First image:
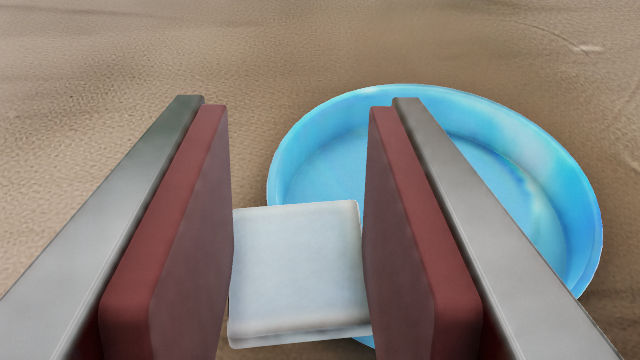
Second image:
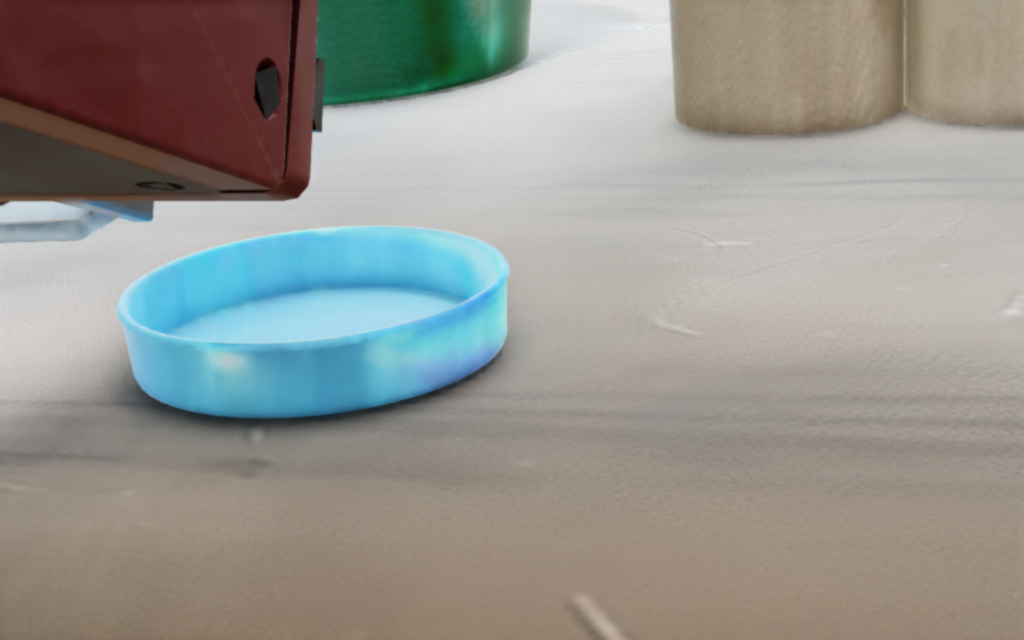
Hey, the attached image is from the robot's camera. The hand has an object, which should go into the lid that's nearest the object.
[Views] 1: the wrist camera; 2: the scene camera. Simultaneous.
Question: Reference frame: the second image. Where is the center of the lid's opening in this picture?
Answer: [314, 278]
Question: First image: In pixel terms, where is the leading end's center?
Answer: [298, 273]
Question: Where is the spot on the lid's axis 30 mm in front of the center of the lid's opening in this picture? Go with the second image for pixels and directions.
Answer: [293, 107]
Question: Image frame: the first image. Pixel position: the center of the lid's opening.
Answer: [431, 186]
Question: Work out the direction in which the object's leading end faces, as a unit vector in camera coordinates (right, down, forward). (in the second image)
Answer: [0.08, 0.95, 0.31]
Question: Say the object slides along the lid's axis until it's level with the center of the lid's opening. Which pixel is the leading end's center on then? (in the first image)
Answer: [299, 336]
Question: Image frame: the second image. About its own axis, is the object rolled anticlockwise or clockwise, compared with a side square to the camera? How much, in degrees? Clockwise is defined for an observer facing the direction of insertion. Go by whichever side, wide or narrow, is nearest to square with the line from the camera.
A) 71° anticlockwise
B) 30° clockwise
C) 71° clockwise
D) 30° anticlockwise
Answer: B
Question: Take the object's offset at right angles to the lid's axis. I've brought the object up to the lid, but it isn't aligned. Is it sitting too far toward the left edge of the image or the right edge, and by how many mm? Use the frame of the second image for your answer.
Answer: The left edge, 40 mm
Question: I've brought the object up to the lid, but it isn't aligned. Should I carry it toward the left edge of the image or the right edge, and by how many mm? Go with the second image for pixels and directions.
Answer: The right edge, 40 mm
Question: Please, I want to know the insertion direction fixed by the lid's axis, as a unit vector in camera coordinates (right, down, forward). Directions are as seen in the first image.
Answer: [-0.03, 0.67, 0.75]
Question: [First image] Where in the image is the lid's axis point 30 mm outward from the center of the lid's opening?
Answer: [462, 69]
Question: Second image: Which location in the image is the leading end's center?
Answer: [55, 223]
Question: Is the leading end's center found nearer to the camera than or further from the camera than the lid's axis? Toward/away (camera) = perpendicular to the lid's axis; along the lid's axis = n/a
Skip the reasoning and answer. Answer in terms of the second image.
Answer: nearer
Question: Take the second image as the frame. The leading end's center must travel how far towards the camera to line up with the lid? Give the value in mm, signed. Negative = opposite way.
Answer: -16
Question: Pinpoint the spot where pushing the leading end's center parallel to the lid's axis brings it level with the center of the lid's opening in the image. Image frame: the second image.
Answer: [76, 340]
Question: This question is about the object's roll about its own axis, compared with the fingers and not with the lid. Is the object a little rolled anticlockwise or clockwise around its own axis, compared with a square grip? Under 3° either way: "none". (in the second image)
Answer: anticlockwise
